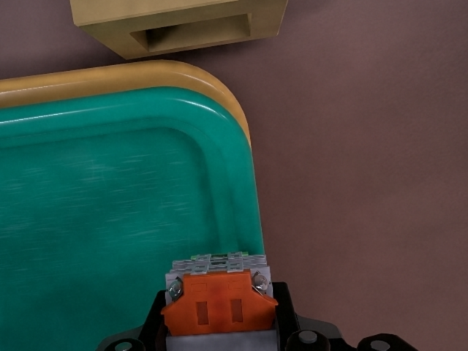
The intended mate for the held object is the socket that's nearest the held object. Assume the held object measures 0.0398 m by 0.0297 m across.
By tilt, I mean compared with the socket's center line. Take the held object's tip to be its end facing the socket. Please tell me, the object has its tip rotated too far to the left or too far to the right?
Too far to the right.
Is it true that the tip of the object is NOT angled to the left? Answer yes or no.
yes
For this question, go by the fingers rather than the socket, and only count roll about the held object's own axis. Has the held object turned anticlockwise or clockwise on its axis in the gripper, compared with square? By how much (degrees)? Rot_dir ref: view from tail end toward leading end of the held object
clockwise, 1°
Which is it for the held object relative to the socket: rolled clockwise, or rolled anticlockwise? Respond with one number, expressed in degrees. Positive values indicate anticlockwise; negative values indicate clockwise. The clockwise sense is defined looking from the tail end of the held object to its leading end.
-2
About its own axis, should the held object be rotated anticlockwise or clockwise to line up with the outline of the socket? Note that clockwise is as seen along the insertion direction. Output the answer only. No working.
anticlockwise
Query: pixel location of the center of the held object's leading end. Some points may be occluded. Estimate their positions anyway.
[218, 261]
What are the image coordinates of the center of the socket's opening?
[194, 34]
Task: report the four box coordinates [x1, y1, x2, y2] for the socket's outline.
[127, 12, 251, 52]
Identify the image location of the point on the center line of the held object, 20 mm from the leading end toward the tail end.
[222, 314]
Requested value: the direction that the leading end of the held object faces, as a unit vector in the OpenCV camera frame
[-0.07, -1.00, -0.06]
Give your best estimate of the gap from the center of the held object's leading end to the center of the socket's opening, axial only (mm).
82.3 mm
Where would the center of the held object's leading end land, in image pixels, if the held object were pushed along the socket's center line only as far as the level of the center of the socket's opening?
[183, 35]
